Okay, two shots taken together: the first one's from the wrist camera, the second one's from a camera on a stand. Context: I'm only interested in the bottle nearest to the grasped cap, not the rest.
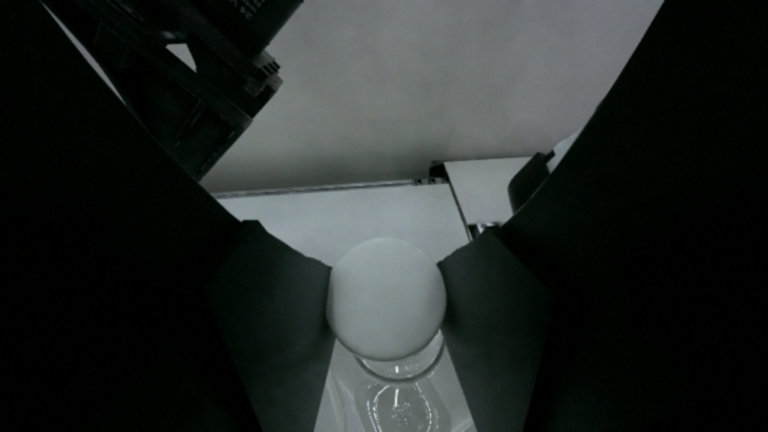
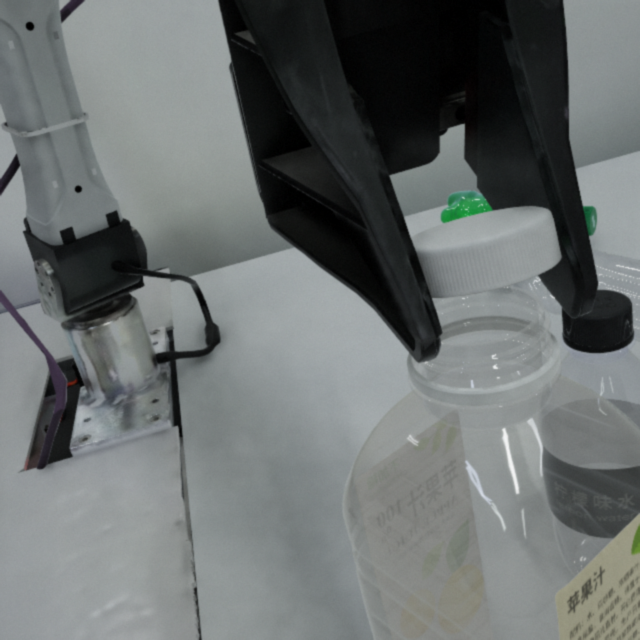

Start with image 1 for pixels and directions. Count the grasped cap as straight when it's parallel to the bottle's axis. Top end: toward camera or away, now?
toward
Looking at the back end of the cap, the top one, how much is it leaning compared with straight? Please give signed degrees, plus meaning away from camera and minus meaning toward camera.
-12°
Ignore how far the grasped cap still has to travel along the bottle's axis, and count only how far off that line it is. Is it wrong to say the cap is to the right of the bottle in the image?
Yes
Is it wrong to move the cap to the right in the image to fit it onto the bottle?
No
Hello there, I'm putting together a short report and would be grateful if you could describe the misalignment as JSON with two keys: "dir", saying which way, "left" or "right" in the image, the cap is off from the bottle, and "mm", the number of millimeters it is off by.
{"dir": "left", "mm": 3.5}
